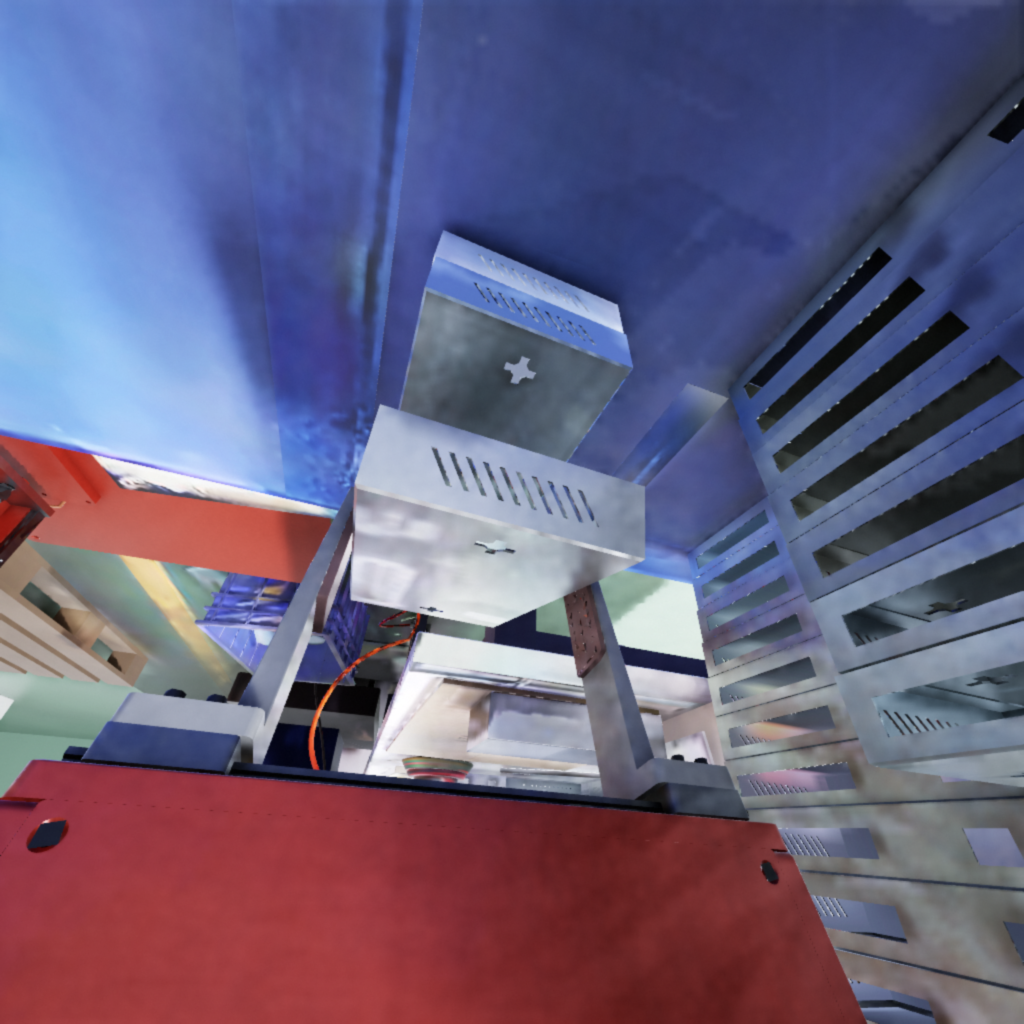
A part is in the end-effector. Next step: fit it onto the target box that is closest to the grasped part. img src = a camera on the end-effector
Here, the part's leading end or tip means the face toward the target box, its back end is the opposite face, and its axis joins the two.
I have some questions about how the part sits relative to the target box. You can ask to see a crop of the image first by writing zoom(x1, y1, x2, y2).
zoom(210, 130, 820, 740)
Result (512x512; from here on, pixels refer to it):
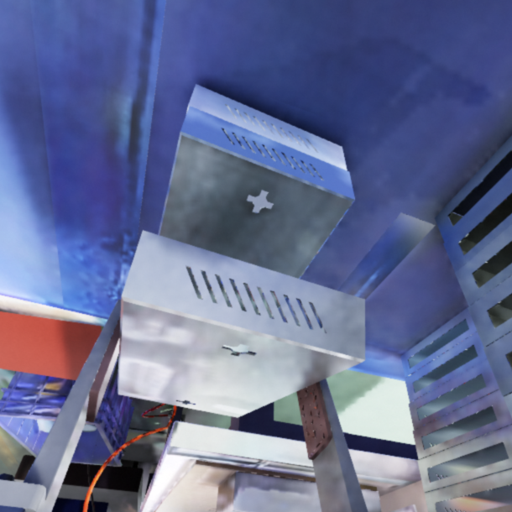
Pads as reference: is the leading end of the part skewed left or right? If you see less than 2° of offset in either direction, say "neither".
neither
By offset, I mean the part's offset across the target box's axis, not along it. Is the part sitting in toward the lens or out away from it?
out
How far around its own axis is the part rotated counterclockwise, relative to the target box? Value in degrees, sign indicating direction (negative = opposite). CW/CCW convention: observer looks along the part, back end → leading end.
0
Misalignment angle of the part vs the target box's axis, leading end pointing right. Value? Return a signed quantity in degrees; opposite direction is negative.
+3
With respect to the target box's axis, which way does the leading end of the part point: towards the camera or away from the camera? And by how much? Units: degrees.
Towards, 13°
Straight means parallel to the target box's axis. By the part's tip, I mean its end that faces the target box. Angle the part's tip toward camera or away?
away
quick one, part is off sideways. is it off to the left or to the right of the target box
to the left
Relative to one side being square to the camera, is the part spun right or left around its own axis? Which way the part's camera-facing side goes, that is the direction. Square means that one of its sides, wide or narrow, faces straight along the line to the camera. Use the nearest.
Right
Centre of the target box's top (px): [223, 277]
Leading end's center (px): [212, 336]
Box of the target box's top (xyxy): [137, 131, 356, 355]
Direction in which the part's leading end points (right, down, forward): [0.13, -0.90, 0.42]
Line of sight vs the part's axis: 68°
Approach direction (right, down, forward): [0.05, -0.79, 0.61]
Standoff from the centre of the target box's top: 45.3 mm
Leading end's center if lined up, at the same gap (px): [216, 334]
